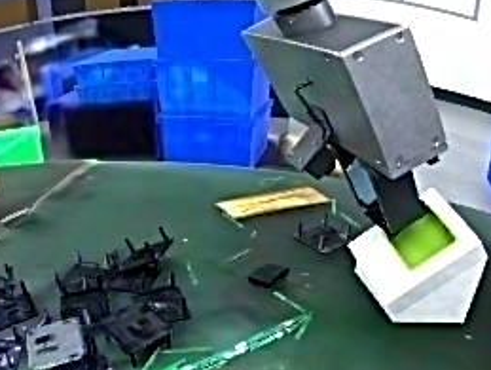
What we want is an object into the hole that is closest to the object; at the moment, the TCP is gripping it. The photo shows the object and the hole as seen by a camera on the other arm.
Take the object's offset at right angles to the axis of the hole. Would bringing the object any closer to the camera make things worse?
No
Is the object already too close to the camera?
No
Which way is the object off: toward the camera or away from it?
Away from the camera, 26.9 mm.
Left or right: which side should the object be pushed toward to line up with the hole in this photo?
right
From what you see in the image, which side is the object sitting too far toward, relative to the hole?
The left
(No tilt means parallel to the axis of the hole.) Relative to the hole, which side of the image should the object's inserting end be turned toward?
Left
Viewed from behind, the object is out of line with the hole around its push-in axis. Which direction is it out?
Counterclockwise
